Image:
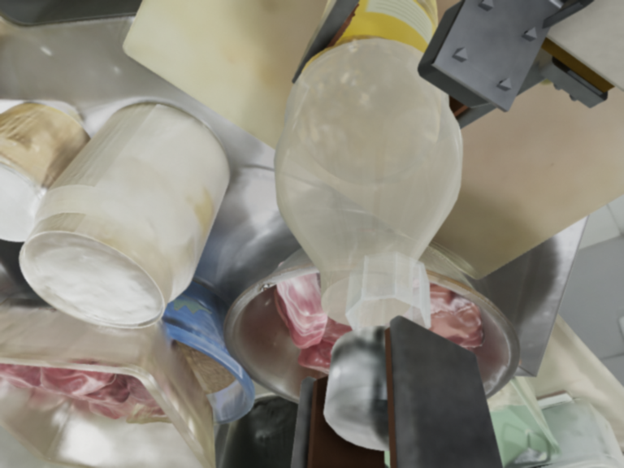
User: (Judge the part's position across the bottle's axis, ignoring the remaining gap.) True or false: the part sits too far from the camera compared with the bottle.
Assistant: True
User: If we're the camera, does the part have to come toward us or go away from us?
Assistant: toward us
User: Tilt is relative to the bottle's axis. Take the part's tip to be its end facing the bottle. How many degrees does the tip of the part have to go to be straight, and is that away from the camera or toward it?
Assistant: 2°, toward the camera
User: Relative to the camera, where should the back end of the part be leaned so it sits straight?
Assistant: Away from the camera
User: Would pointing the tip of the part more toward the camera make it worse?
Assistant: No
